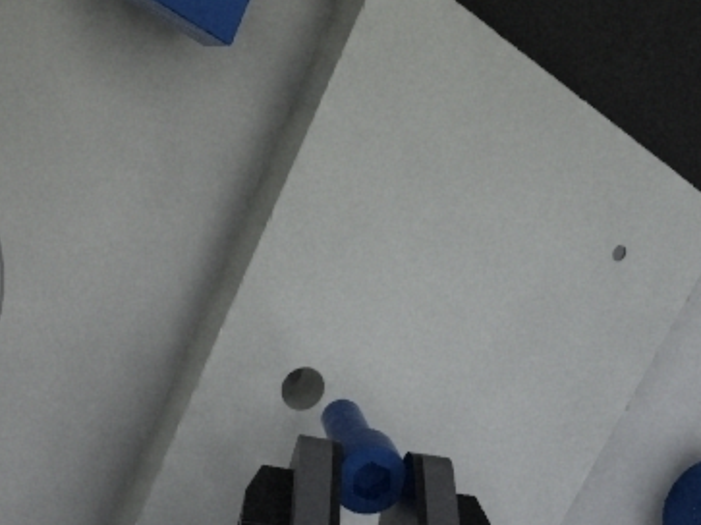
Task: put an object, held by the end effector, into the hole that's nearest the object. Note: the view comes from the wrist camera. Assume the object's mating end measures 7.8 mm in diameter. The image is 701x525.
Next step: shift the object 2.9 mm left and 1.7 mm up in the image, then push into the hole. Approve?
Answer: Not yet. Tilt the object's rear end 12 degrees right, pivoting on its leading end. Then make that move, and push it straight in.
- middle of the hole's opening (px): [303, 389]
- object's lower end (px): [341, 417]
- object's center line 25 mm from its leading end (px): [368, 477]
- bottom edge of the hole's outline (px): [304, 409]
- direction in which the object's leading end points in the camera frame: [-0.23, -0.43, 0.87]
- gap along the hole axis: 12.5 mm
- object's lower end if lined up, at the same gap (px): [326, 411]
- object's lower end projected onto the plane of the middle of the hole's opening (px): [317, 394]
